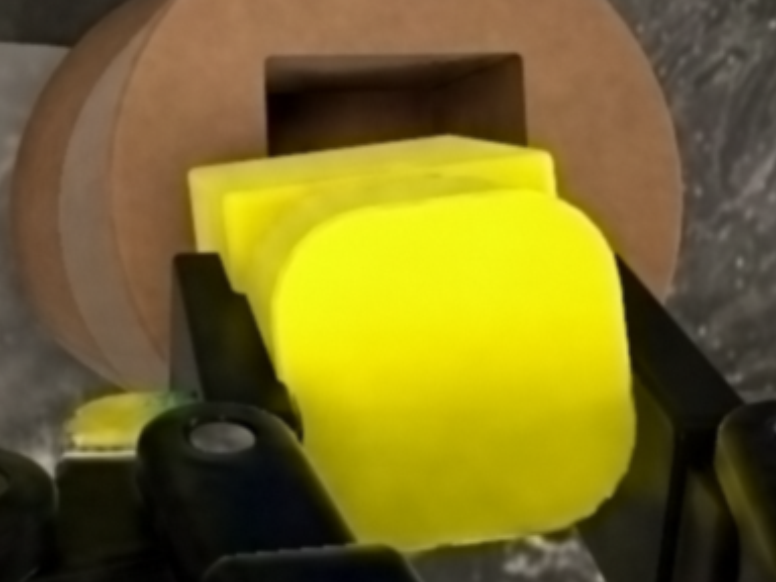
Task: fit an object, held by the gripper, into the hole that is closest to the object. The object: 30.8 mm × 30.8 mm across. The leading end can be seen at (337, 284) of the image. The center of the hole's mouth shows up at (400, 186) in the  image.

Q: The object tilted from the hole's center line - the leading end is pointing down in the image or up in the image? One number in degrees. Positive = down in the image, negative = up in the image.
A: -8
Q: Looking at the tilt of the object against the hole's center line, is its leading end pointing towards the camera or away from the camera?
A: Away
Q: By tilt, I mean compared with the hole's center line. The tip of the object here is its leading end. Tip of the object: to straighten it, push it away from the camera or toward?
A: Toward
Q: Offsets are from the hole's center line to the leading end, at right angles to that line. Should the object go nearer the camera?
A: No
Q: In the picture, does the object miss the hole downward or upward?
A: It misses downward in the picture.
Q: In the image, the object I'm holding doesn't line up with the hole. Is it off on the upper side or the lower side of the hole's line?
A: lower
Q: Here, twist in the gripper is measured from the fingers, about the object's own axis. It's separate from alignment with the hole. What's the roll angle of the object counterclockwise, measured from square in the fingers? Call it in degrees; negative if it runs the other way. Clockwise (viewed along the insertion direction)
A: 7
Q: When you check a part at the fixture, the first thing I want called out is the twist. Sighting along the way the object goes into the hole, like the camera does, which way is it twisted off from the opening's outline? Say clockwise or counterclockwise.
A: counterclockwise
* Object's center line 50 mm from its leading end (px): (438, 360)
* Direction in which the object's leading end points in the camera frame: [0.00, -0.05, 1.00]
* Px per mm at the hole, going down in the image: 8.4
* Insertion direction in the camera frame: [-0.10, 0.10, 0.99]
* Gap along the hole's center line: 5 mm
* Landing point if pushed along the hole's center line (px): (325, 285)
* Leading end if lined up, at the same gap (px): (414, 183)
